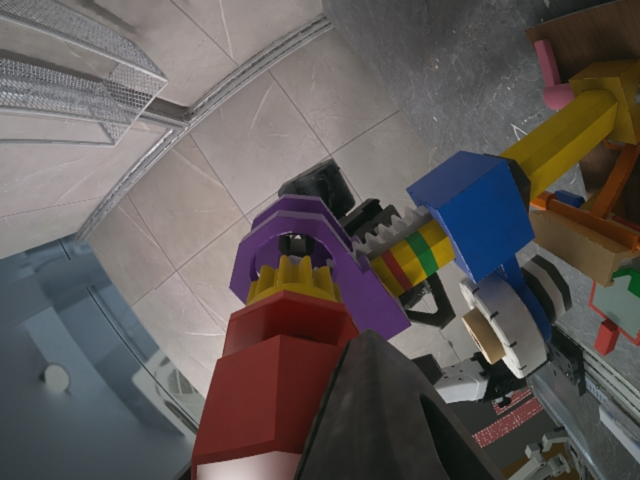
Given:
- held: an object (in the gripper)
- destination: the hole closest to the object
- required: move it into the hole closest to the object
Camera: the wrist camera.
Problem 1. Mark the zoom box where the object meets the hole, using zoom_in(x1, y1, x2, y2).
zoom_in(240, 210, 340, 310)
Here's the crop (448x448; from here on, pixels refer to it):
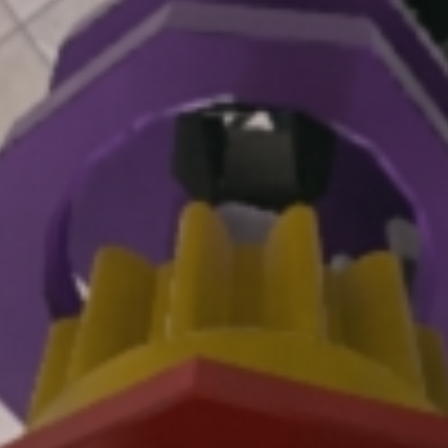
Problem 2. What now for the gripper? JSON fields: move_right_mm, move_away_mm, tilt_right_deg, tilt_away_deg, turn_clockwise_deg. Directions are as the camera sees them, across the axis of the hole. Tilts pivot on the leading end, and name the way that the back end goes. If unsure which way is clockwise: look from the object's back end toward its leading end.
{"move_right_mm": -0.4, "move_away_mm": -0.4, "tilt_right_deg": -2, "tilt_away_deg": -2, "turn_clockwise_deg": -23}
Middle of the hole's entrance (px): (253, 152)
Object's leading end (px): (248, 231)
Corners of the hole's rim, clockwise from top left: (207, 118), (289, 110), (298, 187), (217, 194)
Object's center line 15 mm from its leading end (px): (246, 321)
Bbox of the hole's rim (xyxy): [207, 110, 298, 194]
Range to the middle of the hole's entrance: 13.0 cm
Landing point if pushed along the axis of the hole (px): (256, 156)
